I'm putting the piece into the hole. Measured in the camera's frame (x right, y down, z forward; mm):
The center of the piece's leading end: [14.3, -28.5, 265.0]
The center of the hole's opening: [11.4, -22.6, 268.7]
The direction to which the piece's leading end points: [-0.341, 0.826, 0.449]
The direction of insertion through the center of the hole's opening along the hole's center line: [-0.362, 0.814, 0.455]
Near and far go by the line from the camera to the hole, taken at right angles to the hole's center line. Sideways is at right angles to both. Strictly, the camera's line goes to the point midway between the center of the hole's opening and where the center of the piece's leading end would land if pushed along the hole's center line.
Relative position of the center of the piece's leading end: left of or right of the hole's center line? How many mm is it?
right, 0.2 mm

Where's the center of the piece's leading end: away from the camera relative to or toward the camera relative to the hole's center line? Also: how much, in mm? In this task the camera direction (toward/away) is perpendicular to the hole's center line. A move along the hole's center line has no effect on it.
toward, 0.2 mm

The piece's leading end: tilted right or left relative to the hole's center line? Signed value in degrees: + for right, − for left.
1
